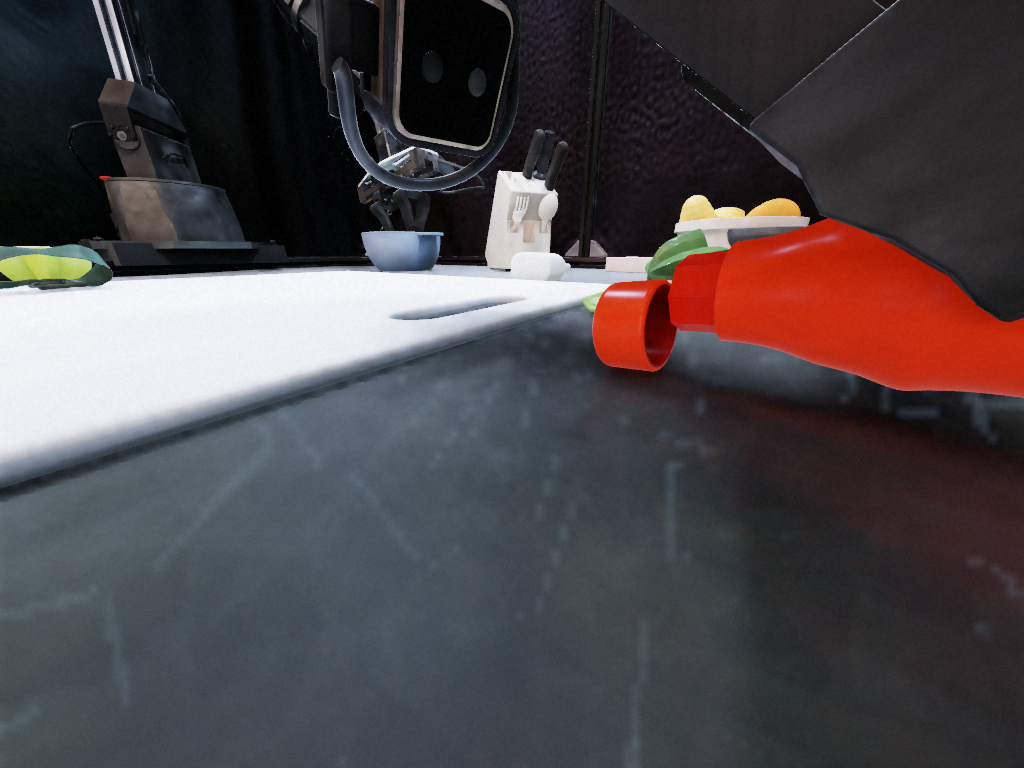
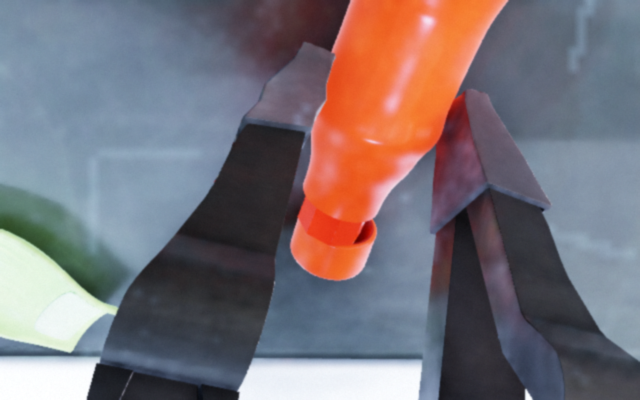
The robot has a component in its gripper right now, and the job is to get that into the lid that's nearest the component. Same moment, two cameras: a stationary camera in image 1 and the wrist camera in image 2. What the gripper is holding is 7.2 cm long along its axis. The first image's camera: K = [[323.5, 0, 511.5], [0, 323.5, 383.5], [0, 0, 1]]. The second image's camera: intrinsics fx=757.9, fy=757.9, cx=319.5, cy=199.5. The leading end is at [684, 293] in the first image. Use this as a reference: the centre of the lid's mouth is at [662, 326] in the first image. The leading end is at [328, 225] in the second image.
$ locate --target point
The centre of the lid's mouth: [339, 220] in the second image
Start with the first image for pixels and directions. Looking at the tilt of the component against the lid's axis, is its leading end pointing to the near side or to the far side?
far side
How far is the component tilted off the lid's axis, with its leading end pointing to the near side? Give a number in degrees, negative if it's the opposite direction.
-4
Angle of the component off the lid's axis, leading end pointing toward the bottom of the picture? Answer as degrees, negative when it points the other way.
-1
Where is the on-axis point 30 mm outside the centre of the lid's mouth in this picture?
[856, 332]
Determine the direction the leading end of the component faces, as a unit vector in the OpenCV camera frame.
[-0.65, -0.19, 0.73]
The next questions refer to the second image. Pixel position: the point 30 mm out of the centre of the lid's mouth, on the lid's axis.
[373, 121]
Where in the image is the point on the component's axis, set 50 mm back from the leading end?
[406, 43]
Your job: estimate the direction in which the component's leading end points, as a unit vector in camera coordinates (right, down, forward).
[-0.31, 0.77, 0.55]
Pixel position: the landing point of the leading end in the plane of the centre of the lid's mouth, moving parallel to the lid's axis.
[325, 234]
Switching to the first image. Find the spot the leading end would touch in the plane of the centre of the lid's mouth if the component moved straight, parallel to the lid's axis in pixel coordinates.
[670, 294]
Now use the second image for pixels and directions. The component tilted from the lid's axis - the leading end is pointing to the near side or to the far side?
near side
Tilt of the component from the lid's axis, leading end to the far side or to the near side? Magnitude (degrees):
near side, 2 degrees
